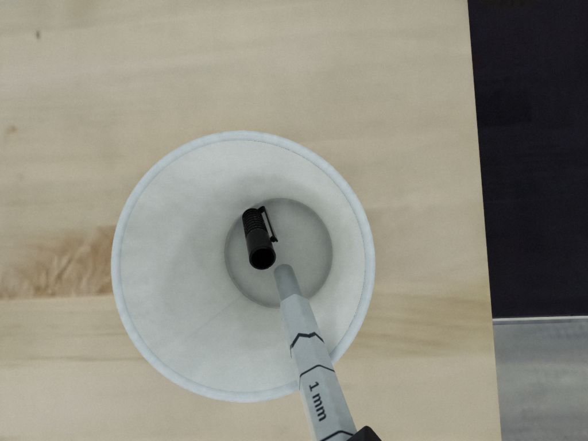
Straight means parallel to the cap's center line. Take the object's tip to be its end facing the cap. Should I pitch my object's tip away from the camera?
No.
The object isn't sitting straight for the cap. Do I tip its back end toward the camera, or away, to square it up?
Away
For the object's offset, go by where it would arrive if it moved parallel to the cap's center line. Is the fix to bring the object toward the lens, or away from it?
Toward the lens, 2.1 mm.
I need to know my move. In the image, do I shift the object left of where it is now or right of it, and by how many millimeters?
Left of it, 7.0 mm
